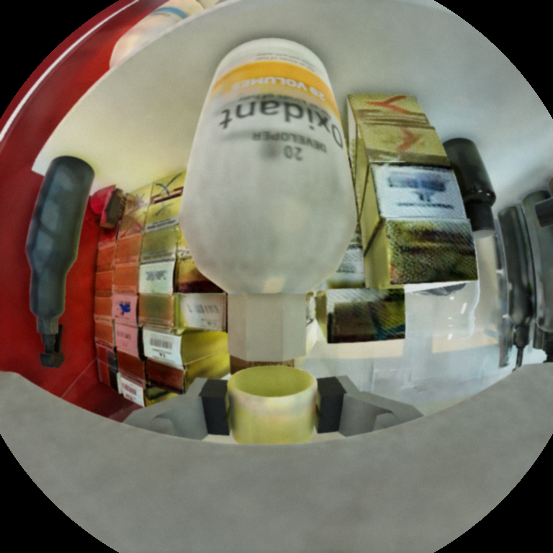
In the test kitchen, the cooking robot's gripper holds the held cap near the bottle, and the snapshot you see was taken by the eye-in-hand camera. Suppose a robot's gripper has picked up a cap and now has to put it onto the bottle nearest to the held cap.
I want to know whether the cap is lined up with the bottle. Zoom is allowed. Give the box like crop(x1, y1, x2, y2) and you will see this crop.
crop(190, 300, 340, 450)
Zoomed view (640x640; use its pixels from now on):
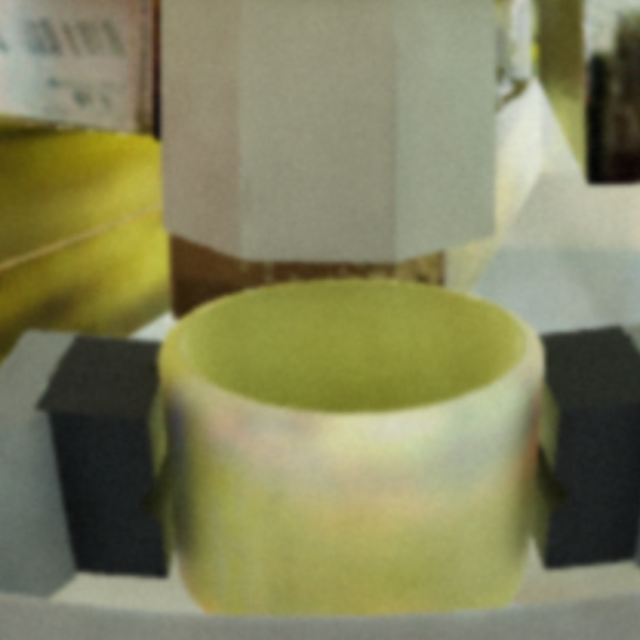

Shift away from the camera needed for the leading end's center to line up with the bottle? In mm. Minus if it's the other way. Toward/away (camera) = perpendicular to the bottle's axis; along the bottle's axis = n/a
-1.8

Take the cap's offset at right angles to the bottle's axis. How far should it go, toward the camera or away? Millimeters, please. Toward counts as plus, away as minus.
+1.8 mm

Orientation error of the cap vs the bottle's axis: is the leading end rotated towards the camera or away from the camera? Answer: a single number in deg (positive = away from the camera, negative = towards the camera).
-3

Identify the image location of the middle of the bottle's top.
[332, 221]

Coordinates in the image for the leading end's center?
[351, 336]

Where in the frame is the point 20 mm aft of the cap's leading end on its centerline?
[353, 519]

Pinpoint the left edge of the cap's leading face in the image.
[160, 332]

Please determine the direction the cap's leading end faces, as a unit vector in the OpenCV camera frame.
[0.00, -1.00, 0.07]

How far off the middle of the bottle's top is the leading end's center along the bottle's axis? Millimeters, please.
11.1 mm

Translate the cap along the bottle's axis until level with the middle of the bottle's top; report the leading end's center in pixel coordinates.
[350, 216]

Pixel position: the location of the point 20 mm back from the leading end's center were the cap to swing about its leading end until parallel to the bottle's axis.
[352, 525]

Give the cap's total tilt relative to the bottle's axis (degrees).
3°
